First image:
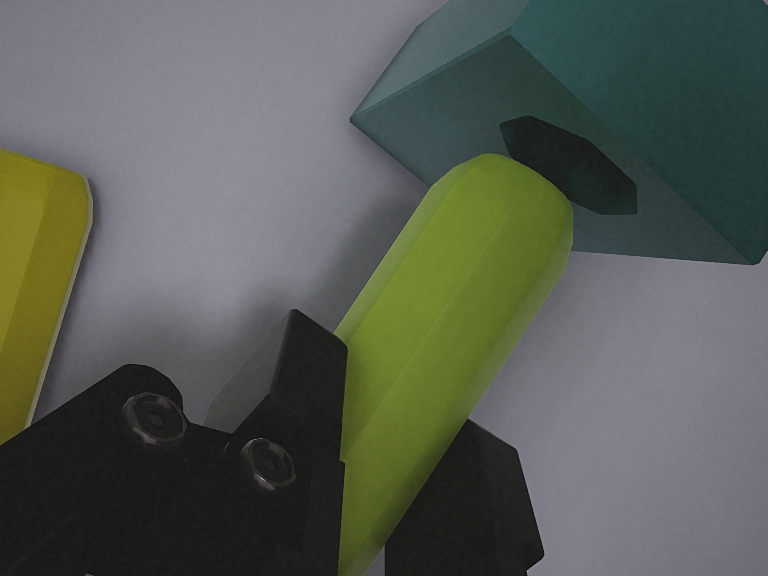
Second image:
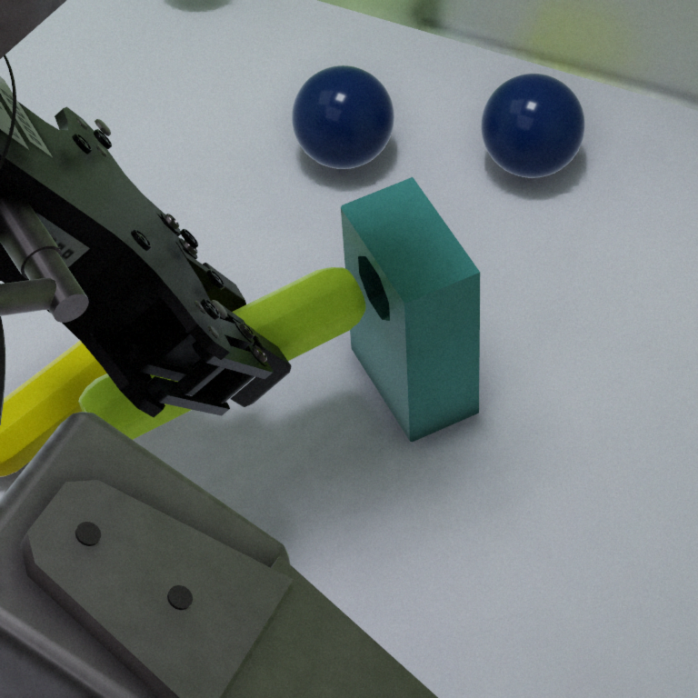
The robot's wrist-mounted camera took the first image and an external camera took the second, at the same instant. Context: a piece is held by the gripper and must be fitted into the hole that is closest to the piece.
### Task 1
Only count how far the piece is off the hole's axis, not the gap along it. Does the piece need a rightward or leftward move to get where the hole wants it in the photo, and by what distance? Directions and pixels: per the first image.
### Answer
Rightward, 3.1 mm
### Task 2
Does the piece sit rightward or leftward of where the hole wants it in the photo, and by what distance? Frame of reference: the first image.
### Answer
Leftward, 3.1 mm
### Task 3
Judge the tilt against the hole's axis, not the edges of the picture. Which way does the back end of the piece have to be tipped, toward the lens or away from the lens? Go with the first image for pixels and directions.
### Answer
Toward the lens
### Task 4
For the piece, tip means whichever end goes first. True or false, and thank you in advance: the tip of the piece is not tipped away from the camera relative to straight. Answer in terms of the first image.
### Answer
True
